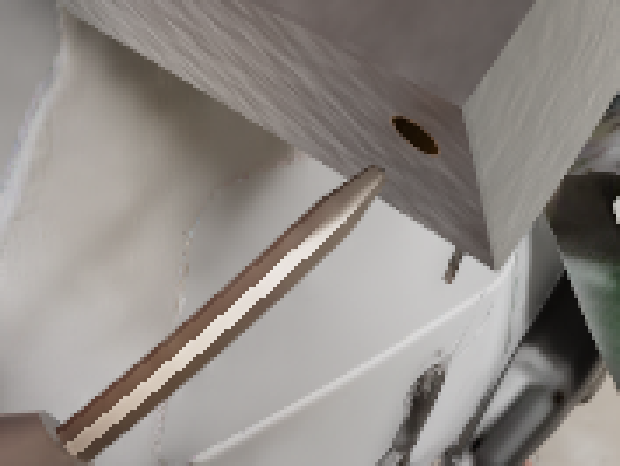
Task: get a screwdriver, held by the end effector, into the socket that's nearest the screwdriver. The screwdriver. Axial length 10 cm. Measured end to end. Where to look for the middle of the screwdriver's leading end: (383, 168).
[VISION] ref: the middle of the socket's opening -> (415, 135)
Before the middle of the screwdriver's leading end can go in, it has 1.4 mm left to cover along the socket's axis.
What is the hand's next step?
Swing the screwdriver's back end 7.7° to the right, pivoting on its leading end. Move the screwdriver 8 mm nearer to the camera. Then guide it straight in.
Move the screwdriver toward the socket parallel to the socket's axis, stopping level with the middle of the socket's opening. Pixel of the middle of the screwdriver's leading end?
(393, 156)
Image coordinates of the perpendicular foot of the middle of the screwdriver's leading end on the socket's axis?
(404, 149)
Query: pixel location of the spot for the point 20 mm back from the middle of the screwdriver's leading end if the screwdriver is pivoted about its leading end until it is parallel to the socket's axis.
(237, 347)
